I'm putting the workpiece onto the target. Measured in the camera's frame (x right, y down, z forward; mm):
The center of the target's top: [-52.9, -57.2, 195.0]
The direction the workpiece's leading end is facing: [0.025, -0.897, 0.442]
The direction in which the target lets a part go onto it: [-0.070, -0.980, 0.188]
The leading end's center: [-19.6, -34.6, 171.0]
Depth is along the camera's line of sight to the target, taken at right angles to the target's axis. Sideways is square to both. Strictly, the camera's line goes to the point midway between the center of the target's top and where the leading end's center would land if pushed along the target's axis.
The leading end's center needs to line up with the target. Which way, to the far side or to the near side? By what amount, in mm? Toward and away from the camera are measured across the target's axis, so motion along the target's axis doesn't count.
Far side, 24.5 mm
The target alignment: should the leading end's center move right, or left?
Left
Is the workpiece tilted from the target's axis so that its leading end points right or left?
Right
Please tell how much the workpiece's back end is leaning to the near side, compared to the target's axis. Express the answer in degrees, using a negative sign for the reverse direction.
14
